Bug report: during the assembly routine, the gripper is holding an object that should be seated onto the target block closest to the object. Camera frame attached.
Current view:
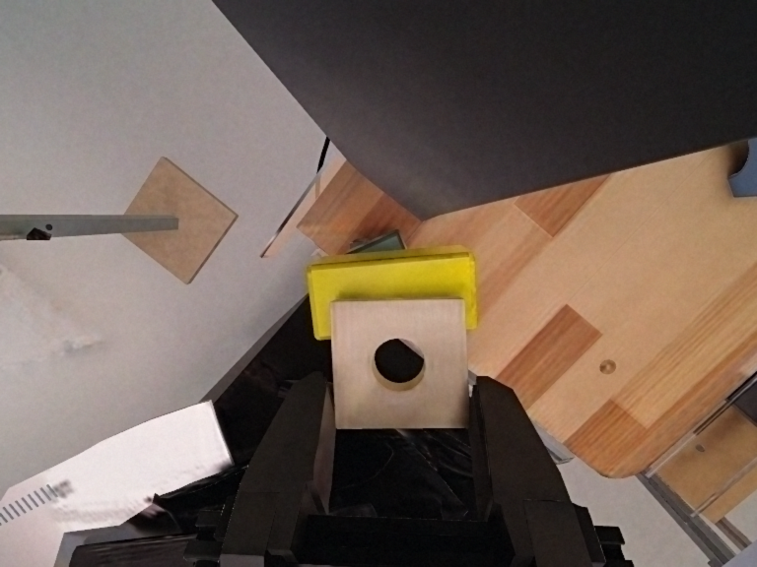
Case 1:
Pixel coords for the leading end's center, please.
x=400, y=357
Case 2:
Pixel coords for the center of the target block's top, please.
x=391, y=297
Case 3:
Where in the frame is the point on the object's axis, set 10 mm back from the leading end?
x=399, y=364
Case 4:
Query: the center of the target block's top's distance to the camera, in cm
13.6 cm
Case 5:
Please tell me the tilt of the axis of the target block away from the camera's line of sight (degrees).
13
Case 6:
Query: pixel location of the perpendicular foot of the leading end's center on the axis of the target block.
x=391, y=301
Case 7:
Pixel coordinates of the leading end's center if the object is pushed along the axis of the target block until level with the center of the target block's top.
x=400, y=351
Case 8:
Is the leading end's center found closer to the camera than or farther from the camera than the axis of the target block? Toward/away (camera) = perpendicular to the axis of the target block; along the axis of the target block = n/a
Farther
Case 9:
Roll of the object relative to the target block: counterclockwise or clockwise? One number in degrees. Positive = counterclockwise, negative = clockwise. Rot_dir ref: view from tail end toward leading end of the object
-2
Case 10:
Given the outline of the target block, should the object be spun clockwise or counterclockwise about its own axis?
Counterclockwise
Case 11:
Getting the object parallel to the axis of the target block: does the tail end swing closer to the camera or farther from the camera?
Farther
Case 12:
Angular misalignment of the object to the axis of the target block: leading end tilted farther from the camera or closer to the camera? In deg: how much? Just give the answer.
9° farther
